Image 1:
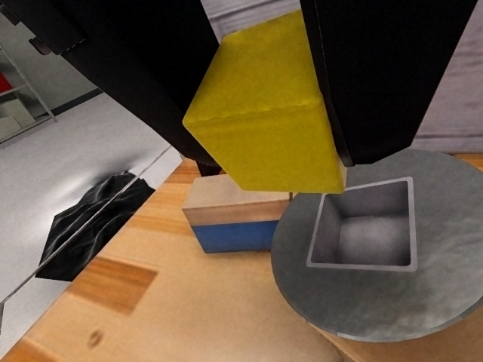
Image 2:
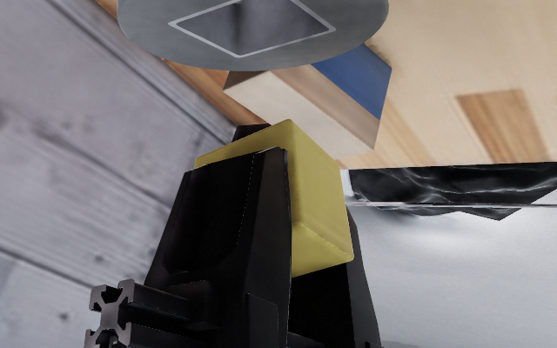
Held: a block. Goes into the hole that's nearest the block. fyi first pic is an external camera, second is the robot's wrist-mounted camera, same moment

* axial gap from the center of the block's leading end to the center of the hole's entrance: 37.4 mm
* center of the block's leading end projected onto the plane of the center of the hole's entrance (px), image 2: [262, 27]

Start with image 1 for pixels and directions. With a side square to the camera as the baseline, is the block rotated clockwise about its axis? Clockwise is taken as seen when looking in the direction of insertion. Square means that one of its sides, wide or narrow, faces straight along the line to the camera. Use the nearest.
yes
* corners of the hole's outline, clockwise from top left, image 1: [325, 194], [407, 180], [410, 266], [309, 262]
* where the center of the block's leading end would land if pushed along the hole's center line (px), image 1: [352, 225]
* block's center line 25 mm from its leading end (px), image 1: [264, 74]
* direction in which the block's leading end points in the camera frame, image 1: [0.44, 0.51, 0.74]

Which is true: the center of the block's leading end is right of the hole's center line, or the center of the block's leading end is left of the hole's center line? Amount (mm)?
left, 2.2 mm

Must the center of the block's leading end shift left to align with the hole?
no
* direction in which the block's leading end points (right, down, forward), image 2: [-0.08, -0.86, 0.51]
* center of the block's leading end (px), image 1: [297, 148]
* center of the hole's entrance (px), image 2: [254, 27]

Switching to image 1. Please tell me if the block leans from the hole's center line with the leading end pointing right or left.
left

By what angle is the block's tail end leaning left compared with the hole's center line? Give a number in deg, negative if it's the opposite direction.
-8
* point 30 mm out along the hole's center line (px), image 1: [316, 161]

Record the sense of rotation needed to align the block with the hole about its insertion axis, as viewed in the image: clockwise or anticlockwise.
anticlockwise

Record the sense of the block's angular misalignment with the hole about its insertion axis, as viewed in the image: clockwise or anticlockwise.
clockwise
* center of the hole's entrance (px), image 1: [358, 221]
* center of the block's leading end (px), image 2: [268, 160]

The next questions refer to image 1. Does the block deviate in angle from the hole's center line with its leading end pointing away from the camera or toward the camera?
away

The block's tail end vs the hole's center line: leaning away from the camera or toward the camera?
toward
